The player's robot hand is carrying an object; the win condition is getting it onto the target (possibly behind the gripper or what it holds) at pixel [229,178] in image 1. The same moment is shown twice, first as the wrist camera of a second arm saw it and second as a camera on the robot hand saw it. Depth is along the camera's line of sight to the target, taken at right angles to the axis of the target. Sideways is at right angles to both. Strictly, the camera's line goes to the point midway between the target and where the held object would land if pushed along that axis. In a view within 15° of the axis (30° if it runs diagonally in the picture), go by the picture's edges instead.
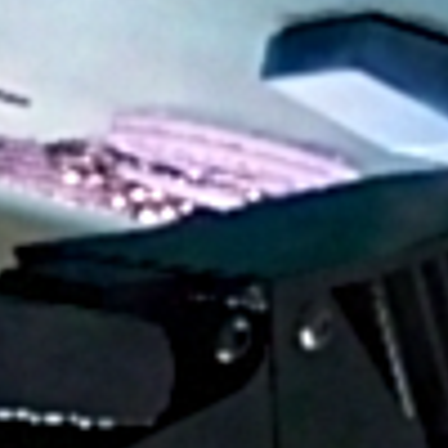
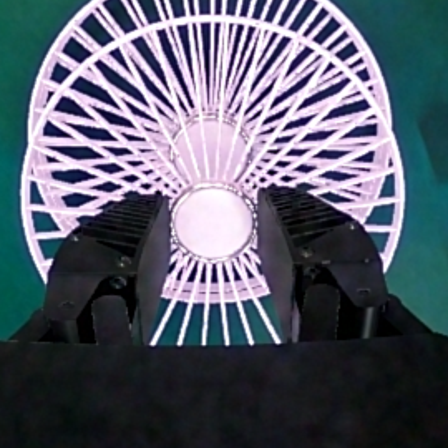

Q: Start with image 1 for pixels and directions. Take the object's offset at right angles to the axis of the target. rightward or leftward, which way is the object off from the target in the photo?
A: rightward
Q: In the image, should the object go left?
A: Yes
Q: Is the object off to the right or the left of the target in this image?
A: The right
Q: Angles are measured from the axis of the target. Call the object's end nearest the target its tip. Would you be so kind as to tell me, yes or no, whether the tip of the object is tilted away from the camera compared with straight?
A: No
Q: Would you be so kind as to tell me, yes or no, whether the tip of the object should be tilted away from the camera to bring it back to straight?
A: Yes
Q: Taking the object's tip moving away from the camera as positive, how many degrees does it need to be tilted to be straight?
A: 4°
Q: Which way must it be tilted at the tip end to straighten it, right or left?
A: left
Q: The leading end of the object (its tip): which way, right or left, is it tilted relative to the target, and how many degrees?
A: Right, 3°
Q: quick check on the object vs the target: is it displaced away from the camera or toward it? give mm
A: toward the camera, 15.5 mm
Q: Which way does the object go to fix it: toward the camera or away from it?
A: Away from the camera, 15.5 mm.
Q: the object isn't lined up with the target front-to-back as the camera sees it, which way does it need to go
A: back, away from the camera
